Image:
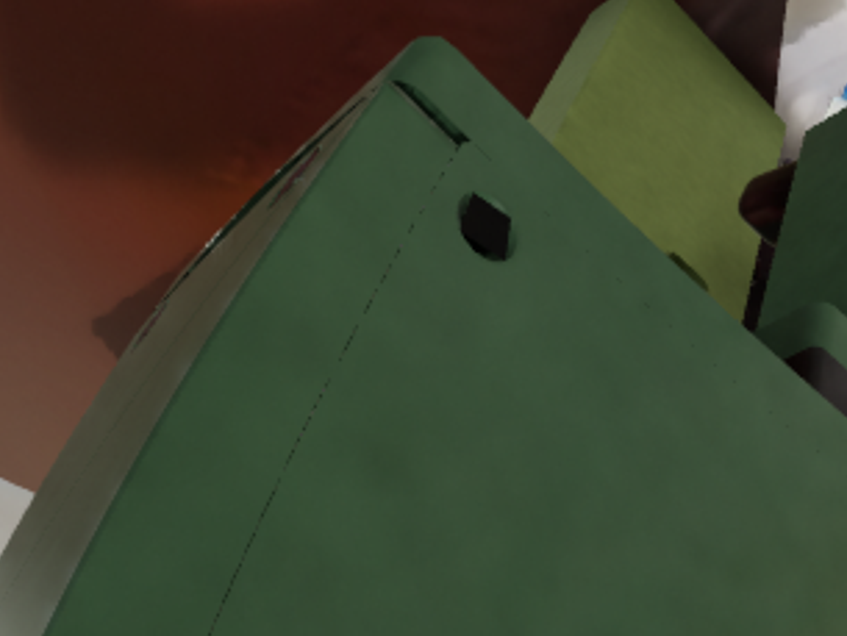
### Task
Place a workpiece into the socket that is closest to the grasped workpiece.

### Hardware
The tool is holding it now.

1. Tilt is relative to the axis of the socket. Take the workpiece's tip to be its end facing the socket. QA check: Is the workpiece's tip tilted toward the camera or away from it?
The tip is tilted 13.8° away from the camera.

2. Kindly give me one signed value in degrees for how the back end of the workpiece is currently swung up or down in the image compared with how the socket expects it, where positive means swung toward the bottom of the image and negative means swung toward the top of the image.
+7.8°

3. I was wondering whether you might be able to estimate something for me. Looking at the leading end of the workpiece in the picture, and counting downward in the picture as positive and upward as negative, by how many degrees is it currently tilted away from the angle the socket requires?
-7.8°

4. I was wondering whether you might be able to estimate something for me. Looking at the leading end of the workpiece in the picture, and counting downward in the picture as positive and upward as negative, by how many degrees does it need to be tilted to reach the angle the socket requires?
+7.8°

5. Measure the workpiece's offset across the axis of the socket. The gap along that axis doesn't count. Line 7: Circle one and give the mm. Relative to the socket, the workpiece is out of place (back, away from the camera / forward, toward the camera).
Back, away from the camera, 7.4 mm

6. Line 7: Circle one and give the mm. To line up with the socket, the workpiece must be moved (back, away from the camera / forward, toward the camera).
Forward, toward the camera, 7.4 mm

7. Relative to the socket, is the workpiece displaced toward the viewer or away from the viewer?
Away from the viewer

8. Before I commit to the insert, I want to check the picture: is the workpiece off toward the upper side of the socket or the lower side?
It's off toward the upper side in the picture.
